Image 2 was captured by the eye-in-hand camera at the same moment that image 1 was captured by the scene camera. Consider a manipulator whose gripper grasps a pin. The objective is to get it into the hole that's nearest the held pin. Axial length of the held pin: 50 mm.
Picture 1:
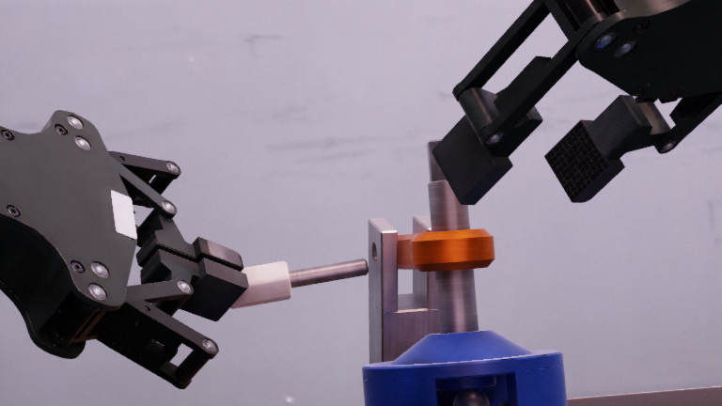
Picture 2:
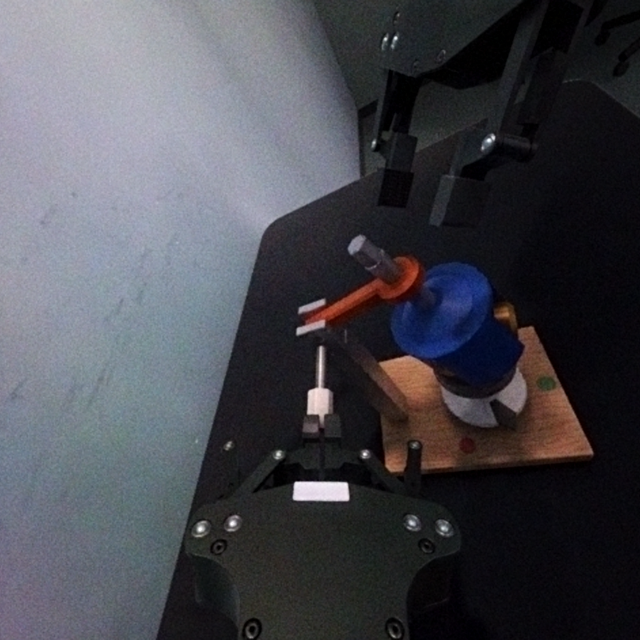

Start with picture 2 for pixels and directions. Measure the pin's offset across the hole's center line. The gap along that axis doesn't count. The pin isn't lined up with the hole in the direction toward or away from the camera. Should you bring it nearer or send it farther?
Nearer

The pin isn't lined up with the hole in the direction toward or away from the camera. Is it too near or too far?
Too far

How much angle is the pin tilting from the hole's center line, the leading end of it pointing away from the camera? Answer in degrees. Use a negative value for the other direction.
-8

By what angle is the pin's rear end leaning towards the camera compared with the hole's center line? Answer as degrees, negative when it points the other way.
-8

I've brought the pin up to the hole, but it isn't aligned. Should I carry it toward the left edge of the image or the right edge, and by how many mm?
The left edge, 2 mm

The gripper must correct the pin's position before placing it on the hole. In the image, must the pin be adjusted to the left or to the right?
To the left
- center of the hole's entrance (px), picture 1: (375, 252)
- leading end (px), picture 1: (367, 266)
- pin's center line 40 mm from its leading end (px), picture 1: (255, 285)
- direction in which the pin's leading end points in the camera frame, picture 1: [0.98, -0.16, 0.12]
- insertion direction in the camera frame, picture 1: [0.98, -0.06, 0.21]
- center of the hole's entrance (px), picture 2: (318, 339)
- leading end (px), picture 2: (321, 347)
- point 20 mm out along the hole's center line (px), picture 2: (317, 368)
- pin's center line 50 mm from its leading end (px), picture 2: (319, 431)
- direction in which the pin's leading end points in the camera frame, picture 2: [0.03, -0.87, 0.49]
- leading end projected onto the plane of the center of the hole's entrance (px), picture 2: (322, 343)
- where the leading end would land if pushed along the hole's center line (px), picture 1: (375, 265)
